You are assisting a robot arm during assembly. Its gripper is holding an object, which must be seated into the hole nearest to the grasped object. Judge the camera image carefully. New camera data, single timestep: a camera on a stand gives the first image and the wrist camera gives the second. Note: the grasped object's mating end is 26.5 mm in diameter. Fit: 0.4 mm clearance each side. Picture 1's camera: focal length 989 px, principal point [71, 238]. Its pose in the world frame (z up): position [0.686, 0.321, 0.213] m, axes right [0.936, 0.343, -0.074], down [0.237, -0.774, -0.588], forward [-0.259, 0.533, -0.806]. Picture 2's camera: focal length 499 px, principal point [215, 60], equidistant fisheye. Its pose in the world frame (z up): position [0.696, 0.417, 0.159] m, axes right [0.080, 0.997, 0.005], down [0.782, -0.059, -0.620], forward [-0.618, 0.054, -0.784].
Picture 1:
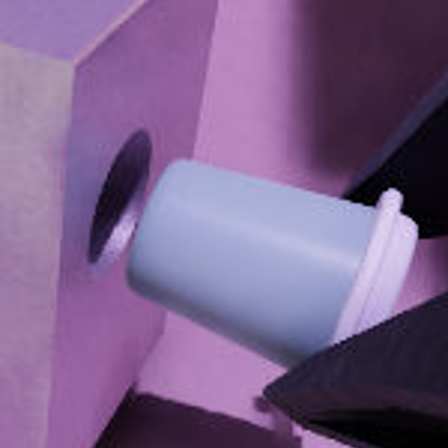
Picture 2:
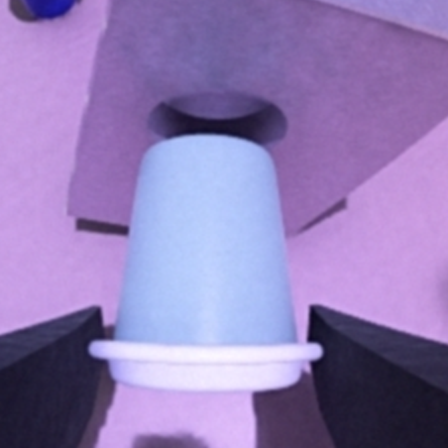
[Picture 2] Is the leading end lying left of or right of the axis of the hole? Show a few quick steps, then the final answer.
Leading end at [207, 158], hole at [217, 129]
Gap along the axis ≈ 6.3 mm
Pushed straight in, it lands at [208, 129]
Its miss has a component of 8.8 px left
Scale that way ≈ 5.14 px/mm
Offset = 8.8 / 5.14 = 1.7 mm
So: Left
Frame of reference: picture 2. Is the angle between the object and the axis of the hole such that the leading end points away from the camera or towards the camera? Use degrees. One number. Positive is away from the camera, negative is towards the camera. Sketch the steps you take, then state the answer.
If it were straight, the object would be seen about 63° from end-on
It's seen about 68° from end-on
Its tail end leans 68 - 63 = 5° away from the camera, so its leading end points towards the camera
So: -5
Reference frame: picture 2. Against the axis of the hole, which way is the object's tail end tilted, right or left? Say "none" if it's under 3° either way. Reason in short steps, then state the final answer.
Leading end at [207, 158]
30 mm back along its center line: [205, 319]
If it were straight, that would be at [203, 317]
The difference has a component of 2.4 px right
At about 6.04 px/mm, that's 2.4 / 6.04 = 0.4 mm
Its tail end leans asin(0.4 / 30) = 1° that way, so its leading end points left
So: none
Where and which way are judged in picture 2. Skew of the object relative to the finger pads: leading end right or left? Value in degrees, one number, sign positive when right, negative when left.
1
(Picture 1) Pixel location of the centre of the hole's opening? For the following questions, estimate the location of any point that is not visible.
[121, 204]
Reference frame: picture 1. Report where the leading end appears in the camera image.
[150, 223]
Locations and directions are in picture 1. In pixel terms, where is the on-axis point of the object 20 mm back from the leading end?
[259, 264]
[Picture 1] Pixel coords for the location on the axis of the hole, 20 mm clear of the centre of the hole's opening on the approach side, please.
[228, 239]
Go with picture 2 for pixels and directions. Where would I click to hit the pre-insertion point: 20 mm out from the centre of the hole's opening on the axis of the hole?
[215, 226]
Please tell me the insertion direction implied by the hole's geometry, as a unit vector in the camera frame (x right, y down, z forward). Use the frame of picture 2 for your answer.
[0.02, -0.78, 0.62]
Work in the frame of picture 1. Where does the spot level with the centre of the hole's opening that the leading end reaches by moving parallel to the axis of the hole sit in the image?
[117, 212]
